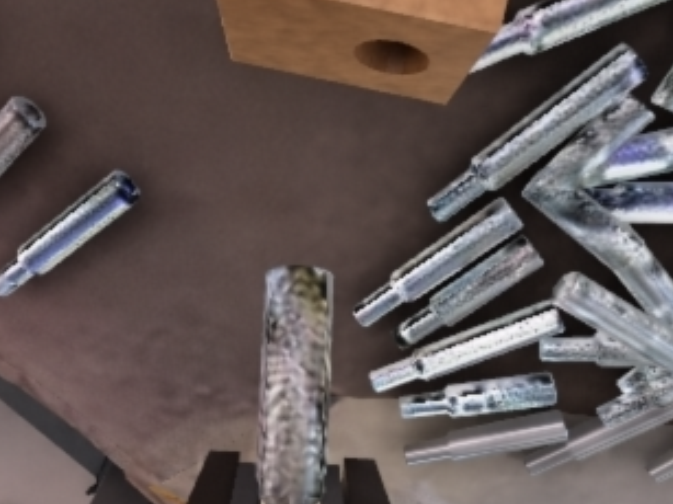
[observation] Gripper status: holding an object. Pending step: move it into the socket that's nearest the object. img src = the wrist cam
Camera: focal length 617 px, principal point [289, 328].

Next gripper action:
Swing the object's rear end 9.5° to the left and 9.7° away from the viewer, pivoting on its leading end. Shift the object 5.9 mm to the right and 1.4 mm toward the viewer. Then push it straight in.
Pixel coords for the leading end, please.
[299, 273]
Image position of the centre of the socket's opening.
[391, 58]
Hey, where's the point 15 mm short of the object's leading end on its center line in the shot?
[294, 387]
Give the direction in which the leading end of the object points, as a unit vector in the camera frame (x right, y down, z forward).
[0.04, -0.99, 0.14]
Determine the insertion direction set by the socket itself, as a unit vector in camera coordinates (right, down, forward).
[0.20, -0.98, -0.03]
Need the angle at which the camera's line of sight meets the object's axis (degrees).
76.7
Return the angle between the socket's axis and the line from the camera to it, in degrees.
67.0
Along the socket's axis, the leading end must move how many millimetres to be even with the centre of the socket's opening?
29.0 mm
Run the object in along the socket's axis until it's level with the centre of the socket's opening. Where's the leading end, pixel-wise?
[345, 54]
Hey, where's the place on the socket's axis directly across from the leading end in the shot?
[344, 281]
